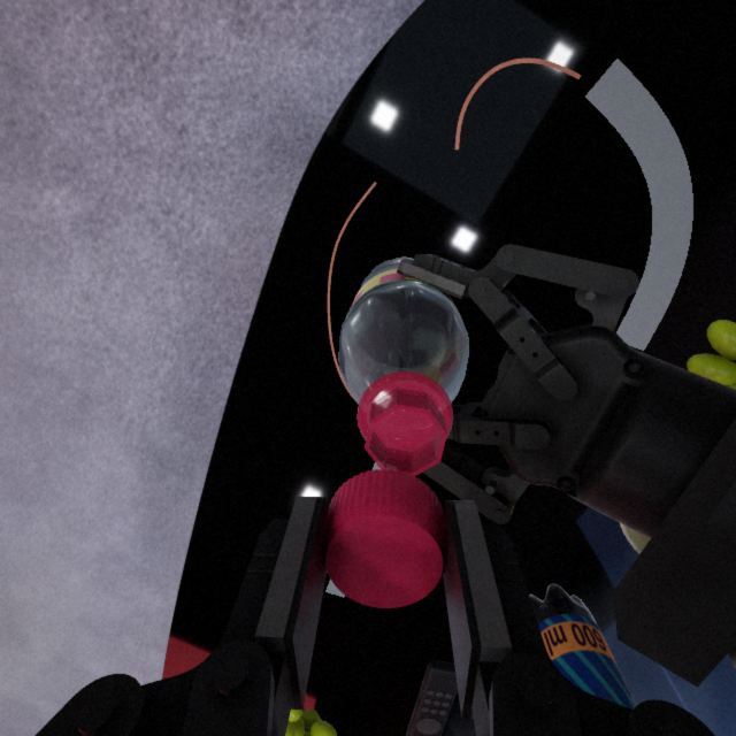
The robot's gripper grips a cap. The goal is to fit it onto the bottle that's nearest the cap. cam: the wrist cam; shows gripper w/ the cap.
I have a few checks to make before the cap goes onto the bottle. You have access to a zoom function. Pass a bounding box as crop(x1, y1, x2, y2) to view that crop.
crop(270, 320, 550, 600)
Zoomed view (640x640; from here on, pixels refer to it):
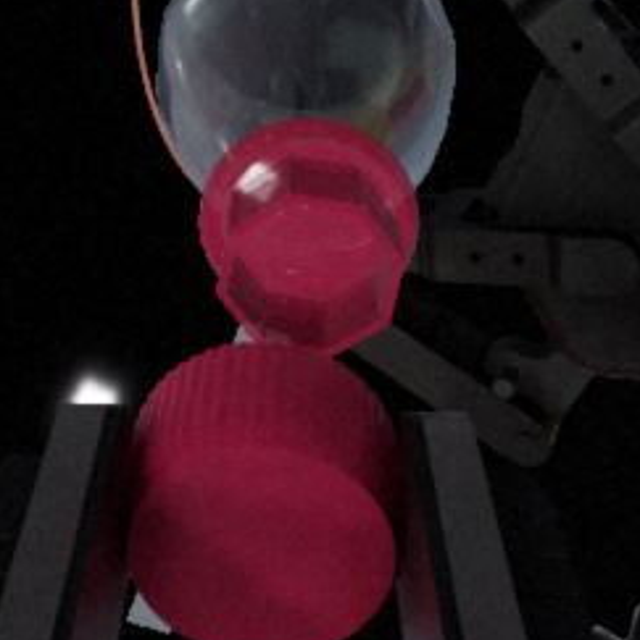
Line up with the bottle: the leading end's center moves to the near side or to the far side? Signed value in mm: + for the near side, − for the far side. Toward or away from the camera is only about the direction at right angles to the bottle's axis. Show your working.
Leading end at (263, 453), bottle at (310, 278)
Gap along the axis ≈ 21.0 mm
Pushed straight on, it lands at (267, 351)
Its miss has a component of 73.6 px to the far side
Scale that way ≈ 6.55 px/mm
Offset = 73.6 / 6.55 = 11.2 mm
Answer: 11.2
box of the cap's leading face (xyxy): [133, 340, 395, 555]
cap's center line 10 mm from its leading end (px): (261, 515)
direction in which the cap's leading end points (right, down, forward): [0.06, -0.34, 0.94]
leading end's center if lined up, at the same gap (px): (314, 370)
